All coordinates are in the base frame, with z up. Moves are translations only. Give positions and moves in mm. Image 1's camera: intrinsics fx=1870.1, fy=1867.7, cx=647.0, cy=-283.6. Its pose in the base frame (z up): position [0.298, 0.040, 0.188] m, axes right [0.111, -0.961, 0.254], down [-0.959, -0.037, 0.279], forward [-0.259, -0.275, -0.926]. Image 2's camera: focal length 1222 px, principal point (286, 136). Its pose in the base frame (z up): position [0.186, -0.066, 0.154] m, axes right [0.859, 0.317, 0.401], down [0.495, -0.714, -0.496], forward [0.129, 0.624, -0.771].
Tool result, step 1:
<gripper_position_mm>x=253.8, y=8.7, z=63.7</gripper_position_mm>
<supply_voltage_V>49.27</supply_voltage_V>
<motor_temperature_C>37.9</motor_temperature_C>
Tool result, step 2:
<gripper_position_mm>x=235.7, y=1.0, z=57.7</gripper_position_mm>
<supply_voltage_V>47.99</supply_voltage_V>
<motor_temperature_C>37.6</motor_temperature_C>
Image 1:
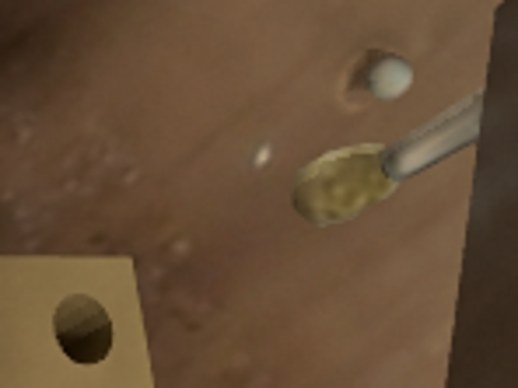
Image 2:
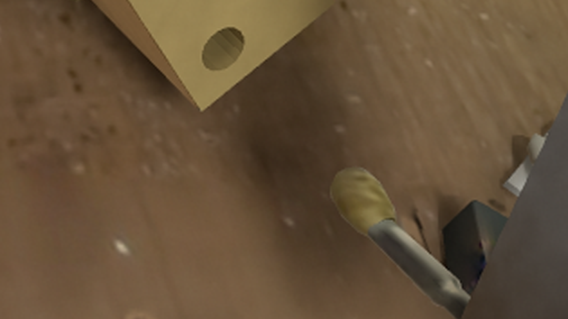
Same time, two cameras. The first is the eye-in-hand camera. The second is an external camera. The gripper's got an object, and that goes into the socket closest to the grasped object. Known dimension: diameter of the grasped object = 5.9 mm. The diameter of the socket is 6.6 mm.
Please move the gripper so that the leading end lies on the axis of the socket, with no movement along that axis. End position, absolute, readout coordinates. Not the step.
x=236.0, y=2.1, z=58.8

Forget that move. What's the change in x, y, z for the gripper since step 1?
x=-18.1, y=-7.7, z=-6.0

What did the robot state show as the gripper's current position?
x=235.7, y=1.0, z=57.7
